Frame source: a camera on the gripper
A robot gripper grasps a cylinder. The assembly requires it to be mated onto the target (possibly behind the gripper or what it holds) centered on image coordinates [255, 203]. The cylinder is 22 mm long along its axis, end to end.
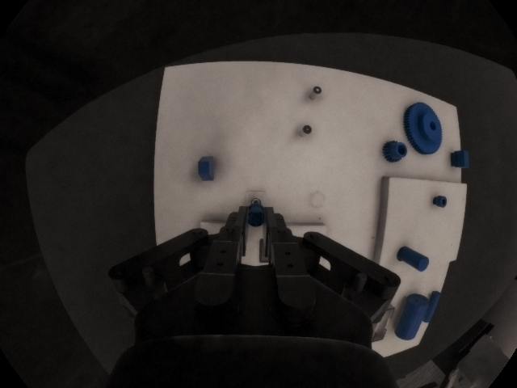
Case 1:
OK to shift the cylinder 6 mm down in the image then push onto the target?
No. That move goes the wrong way. Swing the cylinder's rear end 14° up in the image, pivoting on its leading end. Move the cylinder 6 mm up in the image. Then slide it straight on.
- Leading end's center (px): (255, 211)
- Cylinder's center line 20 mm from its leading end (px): (255, 222)
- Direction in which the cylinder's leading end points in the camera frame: [0.00, -0.32, 0.95]
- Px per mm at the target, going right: 1.2
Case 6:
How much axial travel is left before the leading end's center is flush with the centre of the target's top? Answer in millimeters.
Can't tell exactly from nearly end-on: about 0 to 14 mm. A side view would settle it.
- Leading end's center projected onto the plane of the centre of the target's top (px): (255, 209)
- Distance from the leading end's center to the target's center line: 6 mm
